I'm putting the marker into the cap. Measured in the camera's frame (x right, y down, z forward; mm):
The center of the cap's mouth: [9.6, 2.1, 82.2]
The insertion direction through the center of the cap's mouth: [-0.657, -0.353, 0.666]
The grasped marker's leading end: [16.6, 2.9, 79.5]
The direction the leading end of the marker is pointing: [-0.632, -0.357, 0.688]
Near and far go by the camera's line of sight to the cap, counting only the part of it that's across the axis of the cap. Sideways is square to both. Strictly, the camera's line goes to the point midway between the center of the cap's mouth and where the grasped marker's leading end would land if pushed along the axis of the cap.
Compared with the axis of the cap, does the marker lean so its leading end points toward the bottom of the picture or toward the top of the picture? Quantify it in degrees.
up, 0.8 degrees
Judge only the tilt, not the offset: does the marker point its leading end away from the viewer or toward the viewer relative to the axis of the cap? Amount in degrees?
away, 1.8 degrees
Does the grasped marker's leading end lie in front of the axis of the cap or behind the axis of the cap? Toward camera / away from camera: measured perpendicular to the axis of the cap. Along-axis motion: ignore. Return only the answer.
behind
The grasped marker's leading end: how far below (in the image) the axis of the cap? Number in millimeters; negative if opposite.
-2.5
